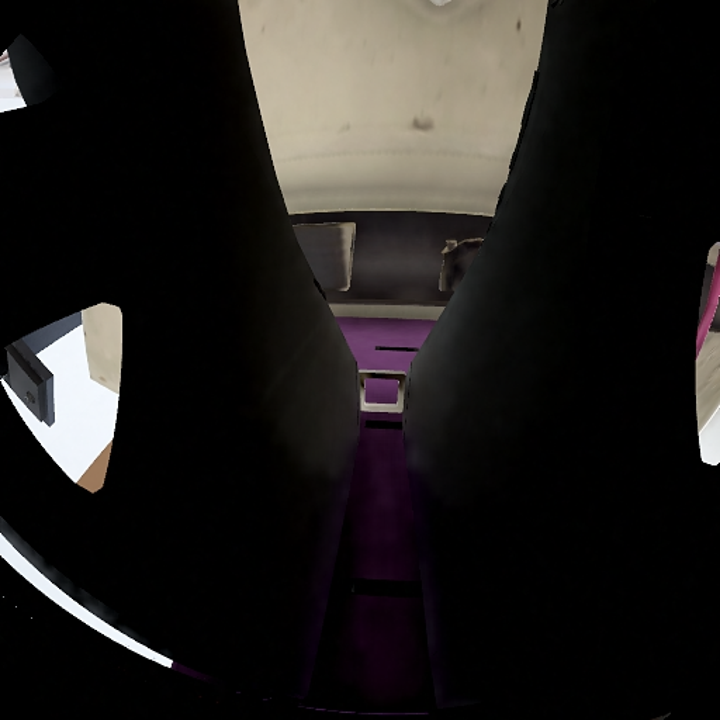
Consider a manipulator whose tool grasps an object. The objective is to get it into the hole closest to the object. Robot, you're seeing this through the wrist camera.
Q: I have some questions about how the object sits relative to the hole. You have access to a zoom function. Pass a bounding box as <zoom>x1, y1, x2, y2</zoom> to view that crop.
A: <zoom>320, 350, 470, 500</zoom>
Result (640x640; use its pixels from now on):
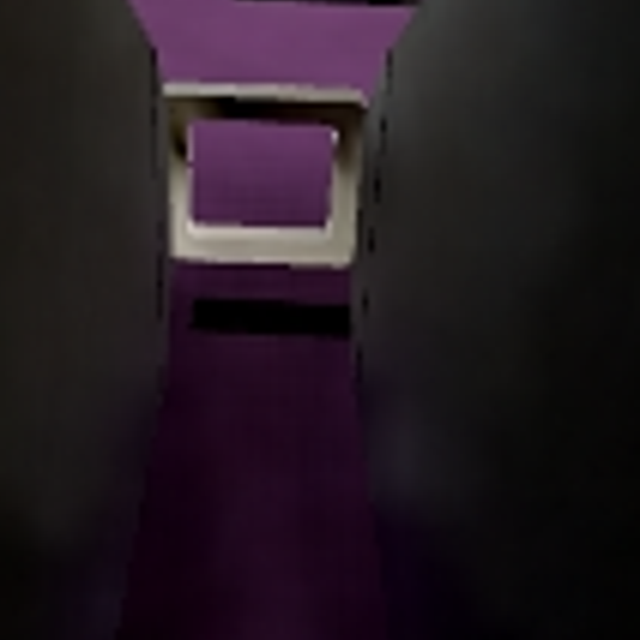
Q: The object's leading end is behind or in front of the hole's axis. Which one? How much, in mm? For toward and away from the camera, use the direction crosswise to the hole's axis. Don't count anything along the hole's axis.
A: 2.9 mm behind
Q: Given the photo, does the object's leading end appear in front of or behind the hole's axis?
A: behind
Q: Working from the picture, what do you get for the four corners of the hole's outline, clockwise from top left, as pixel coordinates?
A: (220, 301), (433, 310), (435, 338), (217, 329)
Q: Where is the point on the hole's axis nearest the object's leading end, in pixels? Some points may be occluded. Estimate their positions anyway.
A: (329, 285)
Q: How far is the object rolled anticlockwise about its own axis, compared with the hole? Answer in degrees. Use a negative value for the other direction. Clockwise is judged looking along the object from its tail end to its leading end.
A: 0.9
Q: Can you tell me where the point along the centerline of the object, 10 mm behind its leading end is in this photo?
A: (262, 134)
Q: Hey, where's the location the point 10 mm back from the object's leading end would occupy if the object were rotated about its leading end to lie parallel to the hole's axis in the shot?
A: (261, 137)
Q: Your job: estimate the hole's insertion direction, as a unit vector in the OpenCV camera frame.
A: [0.01, 0.88, 0.48]
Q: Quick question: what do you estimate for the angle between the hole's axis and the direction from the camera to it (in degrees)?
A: 49.7
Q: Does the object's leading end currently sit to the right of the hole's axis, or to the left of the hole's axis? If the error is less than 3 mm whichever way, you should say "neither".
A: left
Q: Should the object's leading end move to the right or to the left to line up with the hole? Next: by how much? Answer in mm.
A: 5.1 mm right
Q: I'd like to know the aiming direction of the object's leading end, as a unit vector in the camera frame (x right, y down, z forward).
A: [0.00, 0.89, 0.46]
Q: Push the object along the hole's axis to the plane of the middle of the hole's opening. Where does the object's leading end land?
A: (256, 290)
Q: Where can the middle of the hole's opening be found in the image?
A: (326, 320)
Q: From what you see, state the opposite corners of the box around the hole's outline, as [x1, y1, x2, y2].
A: [217, 301, 435, 338]
